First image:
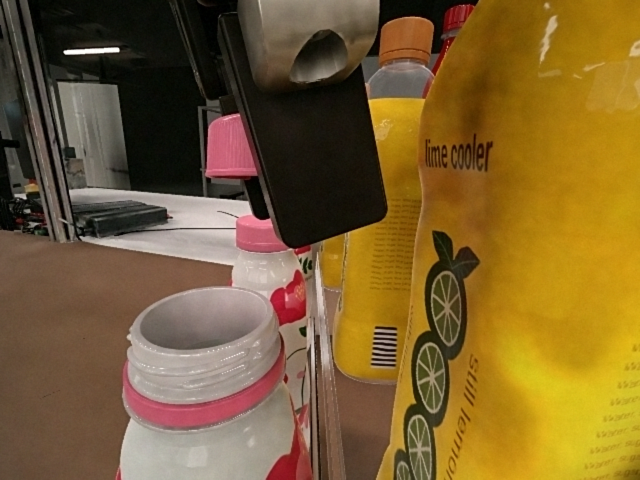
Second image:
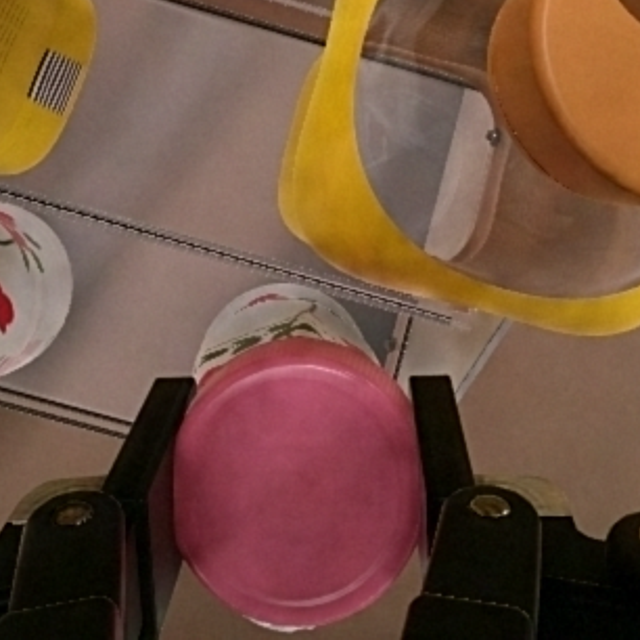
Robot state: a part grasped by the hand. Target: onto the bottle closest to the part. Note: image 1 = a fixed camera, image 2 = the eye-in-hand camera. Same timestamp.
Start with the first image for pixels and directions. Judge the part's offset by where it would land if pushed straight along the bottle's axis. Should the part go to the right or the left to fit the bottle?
It should go to the left.
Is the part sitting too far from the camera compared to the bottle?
Yes
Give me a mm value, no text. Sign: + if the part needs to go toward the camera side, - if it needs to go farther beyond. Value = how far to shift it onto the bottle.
1.9
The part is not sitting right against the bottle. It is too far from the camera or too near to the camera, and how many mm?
Too far from the camera, by 1.9 mm.
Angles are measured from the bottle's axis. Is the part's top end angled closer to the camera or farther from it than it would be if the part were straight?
It's angled farther from the camera.
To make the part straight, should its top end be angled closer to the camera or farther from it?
It should be angled closer to the camera.
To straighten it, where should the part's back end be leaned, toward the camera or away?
It should be leaned toward the camera.
